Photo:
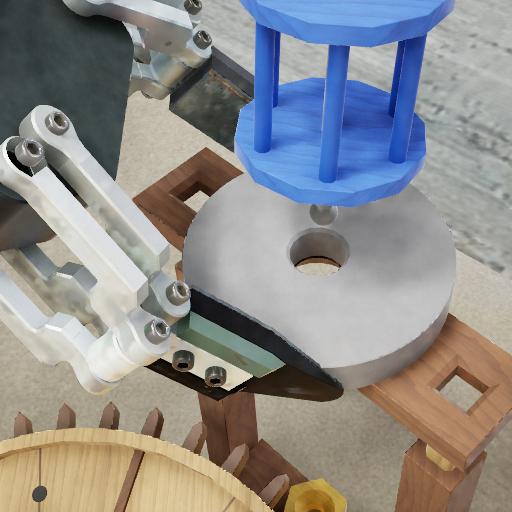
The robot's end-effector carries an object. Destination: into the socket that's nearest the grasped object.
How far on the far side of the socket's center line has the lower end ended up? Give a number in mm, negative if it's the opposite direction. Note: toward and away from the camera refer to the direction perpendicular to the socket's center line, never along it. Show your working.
Lower end at [322, 222], socket at [318, 251]
Gap along the axis ≈ 11.4 mm
Pushed straight in, it lands at [322, 248]
Its miss has a component of 3.2 px away from the camera
Scale that way ≈ 2.6 px/mm
Offset = 3.2 / 2.6 = 1.2 mm
Final answer: 1.2
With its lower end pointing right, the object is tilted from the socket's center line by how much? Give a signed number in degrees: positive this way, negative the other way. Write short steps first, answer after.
Lower end at [322, 222]
50 mm back along its center line: [336, 69]
If it were straight, that would be at [325, 82]
The difference has a component of 11.3 px right
At about 4.14 px/mm, that's 11.3 / 4.14 = 2.7 mm
Its rear end leans asin(2.7 / 50) = 3° that way, so its lower end points left
Final answer: -3
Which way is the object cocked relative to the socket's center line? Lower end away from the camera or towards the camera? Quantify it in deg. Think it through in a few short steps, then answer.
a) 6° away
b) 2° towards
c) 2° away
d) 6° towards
Lower end at [322, 222]
50 mm back along its center line: [336, 69]
If it were straight, that would be at [325, 82]
The difference has a component of 13.8 px away from the camera
At about 2.63 px/mm, that's 13.8 / 2.63 = 5.2 mm
Its rear end leans asin(5.2 / 50) = 6° that way, so its lower end points towards the camera
Final answer: d
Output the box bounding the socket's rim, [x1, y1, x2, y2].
[288, 229, 347, 274]
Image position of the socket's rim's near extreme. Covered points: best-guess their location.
[317, 274]
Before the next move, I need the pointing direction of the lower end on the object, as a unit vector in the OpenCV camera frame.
[-0.02, 0.72, 0.70]
